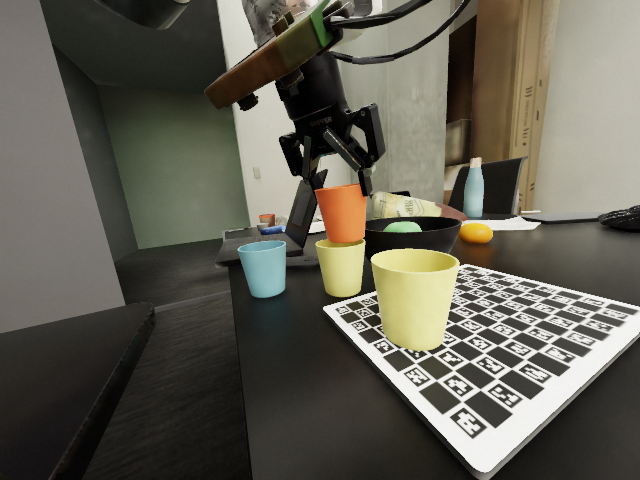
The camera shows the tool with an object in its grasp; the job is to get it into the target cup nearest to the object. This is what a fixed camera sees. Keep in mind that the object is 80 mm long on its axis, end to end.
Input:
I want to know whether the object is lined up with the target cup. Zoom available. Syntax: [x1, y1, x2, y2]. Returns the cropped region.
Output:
[290, 170, 400, 280]
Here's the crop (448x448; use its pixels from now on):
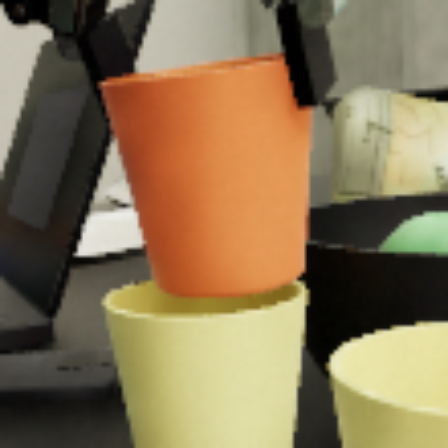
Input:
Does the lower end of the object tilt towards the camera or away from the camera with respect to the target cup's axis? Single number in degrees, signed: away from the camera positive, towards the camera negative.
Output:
4
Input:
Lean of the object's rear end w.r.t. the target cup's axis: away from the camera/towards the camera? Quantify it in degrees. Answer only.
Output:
4° towards
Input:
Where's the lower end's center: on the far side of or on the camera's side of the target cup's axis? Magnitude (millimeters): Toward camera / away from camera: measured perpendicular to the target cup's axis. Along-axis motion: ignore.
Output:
Hard to tell from this view: probably between 16.0 mm to the camera's side and 14.0 mm to the far side. A closer look or another angle would help.
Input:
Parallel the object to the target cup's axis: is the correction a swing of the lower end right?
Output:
No
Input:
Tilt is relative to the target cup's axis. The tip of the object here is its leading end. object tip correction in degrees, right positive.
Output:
-3
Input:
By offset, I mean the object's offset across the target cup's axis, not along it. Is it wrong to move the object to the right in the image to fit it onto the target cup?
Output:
Yes
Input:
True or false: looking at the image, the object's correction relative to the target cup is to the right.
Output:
False
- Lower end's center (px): [229, 277]
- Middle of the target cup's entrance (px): [203, 293]
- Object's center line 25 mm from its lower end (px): [222, 215]
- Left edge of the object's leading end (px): [156, 286]
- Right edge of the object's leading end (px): [304, 269]
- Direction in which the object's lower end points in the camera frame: [0.14, 0.95, 0.26]
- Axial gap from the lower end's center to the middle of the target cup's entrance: 4.3 mm
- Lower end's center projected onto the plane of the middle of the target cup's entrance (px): [230, 288]
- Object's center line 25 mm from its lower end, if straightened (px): [225, 213]
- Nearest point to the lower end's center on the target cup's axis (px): [203, 282]
